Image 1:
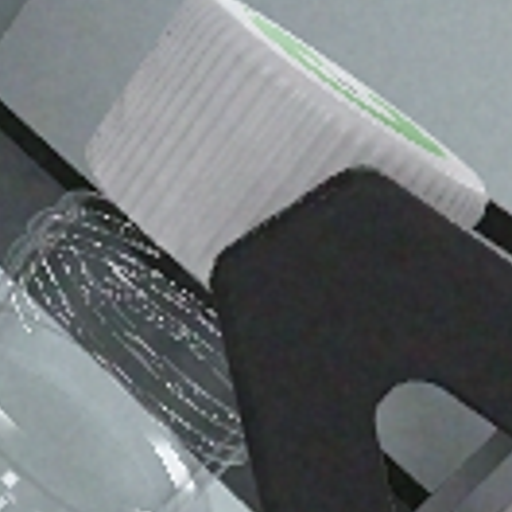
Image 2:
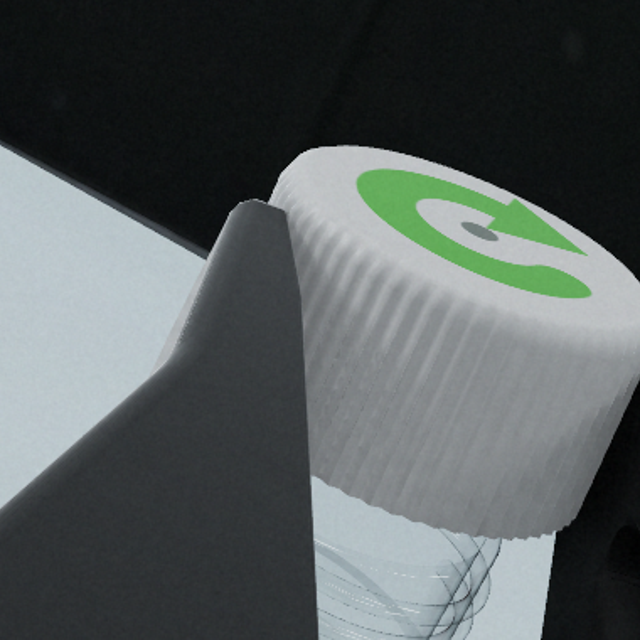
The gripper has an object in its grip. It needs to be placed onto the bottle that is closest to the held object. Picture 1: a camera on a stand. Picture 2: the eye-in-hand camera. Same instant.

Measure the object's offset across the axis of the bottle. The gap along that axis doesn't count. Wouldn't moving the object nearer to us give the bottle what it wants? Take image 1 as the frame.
Yes

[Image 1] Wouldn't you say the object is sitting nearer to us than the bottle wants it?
No

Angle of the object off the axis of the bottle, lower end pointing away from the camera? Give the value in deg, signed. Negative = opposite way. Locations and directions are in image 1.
3.1

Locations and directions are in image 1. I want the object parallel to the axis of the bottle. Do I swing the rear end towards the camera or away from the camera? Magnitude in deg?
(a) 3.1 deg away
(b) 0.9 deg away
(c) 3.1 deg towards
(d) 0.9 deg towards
a

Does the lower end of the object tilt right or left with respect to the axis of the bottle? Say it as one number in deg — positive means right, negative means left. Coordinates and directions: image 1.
3.4

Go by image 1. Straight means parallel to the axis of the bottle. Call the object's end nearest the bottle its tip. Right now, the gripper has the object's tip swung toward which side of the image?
Right

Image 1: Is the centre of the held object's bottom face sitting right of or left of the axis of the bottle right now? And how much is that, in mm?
1 mm right

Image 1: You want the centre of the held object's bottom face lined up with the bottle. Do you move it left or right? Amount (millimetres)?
1 mm left
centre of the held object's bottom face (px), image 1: (230, 243)
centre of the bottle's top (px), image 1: (185, 284)
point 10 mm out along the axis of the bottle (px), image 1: (257, 198)
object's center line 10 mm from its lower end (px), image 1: (297, 153)
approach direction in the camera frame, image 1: [-0.60, 0.74, 0.32]
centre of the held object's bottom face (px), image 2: (393, 423)
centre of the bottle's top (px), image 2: (348, 464)
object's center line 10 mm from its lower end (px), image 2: (444, 311)
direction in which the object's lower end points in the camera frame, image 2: [-0.39, 0.89, 0.22]
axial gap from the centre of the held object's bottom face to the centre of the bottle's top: 5 mm
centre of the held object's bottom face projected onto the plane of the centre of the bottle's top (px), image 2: (365, 476)
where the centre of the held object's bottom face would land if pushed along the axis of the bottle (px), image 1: (194, 286)
